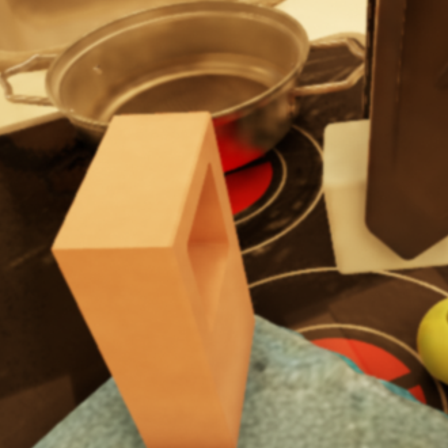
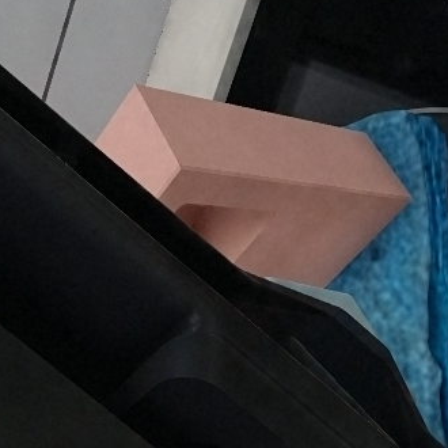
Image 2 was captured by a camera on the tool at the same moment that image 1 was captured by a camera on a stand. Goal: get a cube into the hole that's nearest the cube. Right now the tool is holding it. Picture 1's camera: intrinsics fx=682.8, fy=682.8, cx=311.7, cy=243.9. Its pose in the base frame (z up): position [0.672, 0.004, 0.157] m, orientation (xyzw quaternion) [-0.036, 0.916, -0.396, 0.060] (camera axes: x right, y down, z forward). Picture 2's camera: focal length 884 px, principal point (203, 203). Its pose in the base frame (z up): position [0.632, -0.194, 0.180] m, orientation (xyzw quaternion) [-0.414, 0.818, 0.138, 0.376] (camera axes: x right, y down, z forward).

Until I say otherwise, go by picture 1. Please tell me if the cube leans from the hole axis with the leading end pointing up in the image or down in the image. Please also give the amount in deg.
Down, 5°

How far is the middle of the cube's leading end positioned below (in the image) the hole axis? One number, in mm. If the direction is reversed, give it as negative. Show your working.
Leading end at (330, 198), hole at (210, 246)
Gap along the axis ≈ 24.7 mm
Pushed straight in, it lands at (214, 201)
Its miss has a component of 45.3 px up in the image
Scale that way ≈ 4.78 px/mm
Offset = 45.3 / 4.78 = 9.5 mm
Answer: -9.5

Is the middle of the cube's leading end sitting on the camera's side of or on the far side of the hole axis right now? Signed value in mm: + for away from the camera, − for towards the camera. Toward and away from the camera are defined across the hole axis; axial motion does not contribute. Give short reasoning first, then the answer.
Picture 1: leading end at (330, 198), hole at (210, 246)
Picture 2: leading end at (264, 326), hole at (195, 252)
Let g be the gap along the axis, d the offset away from picture 1's camera, and s the offset downward in picture 1
s ≈ -9.5 mm
In picture 1 it looks 25.0 mm out along the axis: 0.97 g + 0.24 d + 0.01 s = 25.0
In picture 2 it looks 4.7 mm across the axis (right is positive): 1.0 d - 0.04 s = 4.7
Solving: g = 24.8 mm, d = 4.3 mm
Answer: +4.3

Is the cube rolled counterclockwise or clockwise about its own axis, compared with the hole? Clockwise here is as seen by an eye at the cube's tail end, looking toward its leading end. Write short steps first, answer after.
Across its leading end, its midline runs from (322, 150) to (337, 241)
Matched to the hole, that would run from (322, 154) to (337, 237)
So it's rolled about 6° clockwise
Answer: Clockwise
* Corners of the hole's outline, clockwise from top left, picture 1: (209, 158), (229, 245), (211, 335), (185, 248)
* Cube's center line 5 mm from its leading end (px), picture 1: (354, 195)
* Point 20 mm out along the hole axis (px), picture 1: (306, 244)
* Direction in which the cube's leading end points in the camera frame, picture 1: [-0.99, 0.10, 0.12]
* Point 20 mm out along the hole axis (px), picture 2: (239, 336)
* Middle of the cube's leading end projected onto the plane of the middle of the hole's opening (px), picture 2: (206, 218)
